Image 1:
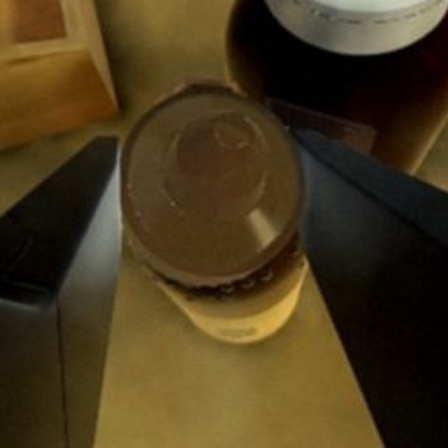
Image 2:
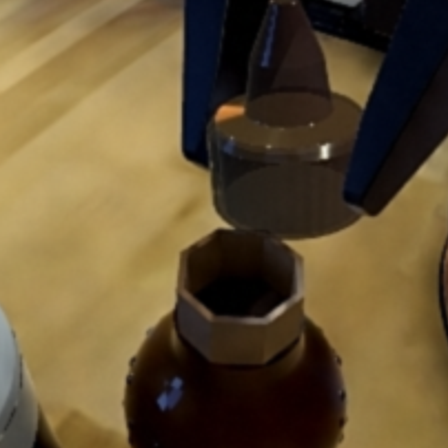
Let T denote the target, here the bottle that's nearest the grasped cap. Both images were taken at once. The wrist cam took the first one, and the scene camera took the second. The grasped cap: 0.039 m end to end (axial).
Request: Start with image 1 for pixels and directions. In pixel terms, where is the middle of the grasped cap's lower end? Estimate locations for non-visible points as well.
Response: (202, 196)
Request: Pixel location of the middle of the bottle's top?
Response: (203, 129)
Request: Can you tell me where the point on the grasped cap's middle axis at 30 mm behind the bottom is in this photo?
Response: (224, 150)
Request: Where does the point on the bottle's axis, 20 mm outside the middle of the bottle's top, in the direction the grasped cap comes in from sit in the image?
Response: (193, 83)
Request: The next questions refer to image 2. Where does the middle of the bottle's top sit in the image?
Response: (240, 273)
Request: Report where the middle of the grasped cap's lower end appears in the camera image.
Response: (292, 196)
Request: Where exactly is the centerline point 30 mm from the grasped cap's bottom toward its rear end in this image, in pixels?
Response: (286, 48)
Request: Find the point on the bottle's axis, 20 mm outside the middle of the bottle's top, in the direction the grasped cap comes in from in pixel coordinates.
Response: (244, 193)
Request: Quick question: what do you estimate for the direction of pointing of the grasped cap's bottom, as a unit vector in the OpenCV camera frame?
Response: [0.07, 0.79, 0.61]
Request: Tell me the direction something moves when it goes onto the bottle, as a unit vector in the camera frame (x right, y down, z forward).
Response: [-0.02, 0.66, 0.75]
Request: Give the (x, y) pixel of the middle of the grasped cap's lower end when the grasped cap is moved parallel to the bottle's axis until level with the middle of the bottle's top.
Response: (289, 223)
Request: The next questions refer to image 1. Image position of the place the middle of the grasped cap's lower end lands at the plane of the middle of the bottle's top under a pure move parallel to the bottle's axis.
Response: (206, 208)
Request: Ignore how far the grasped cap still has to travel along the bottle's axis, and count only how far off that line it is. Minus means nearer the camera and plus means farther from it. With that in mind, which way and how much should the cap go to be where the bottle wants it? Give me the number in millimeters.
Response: +16.2 mm
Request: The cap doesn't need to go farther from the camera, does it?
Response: Yes, it does.
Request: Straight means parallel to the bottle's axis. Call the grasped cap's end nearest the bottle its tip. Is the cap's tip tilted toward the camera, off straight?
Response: No.
